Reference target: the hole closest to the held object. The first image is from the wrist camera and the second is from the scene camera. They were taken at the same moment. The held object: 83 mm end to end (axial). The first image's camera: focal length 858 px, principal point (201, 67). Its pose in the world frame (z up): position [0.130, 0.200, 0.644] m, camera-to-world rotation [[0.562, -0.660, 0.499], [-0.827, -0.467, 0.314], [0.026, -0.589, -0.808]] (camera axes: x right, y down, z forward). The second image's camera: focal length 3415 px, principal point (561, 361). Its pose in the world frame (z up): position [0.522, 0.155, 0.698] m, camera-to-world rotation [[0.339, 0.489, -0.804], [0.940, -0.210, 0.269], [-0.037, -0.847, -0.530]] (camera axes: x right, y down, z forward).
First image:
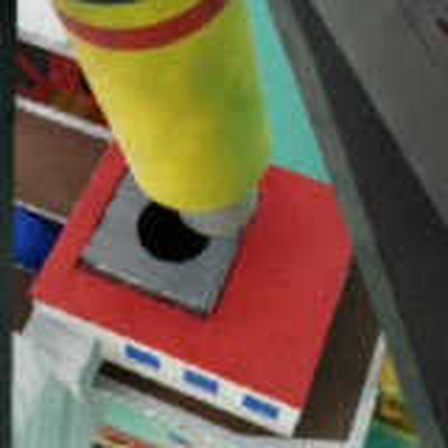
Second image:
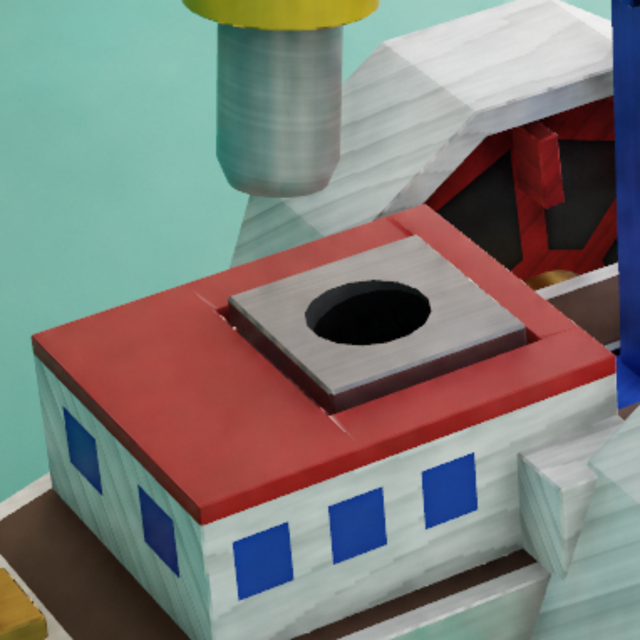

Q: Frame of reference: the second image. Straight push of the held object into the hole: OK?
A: No. Tilt the held object's rear end 6° left and 9° to the near side, pivoting on its leading end. Shift the held object 9.0 mm right and 2.4 mm to the far side. Then slide it straight in.
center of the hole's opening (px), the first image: (174, 227)
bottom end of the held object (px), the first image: (219, 204)
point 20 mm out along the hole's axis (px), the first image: (175, 177)
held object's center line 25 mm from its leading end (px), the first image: (196, 133)
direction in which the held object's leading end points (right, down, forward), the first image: [0.16, 0.56, 0.82]
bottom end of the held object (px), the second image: (278, 180)
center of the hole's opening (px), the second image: (368, 312)
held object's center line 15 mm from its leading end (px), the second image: (279, 53)
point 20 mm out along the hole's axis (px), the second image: (356, 162)
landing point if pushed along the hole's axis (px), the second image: (291, 329)
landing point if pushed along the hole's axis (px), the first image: (215, 252)
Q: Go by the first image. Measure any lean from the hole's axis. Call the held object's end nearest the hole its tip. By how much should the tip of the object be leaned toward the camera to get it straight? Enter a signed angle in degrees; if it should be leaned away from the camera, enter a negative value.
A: 2°
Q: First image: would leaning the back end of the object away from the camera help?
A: yes
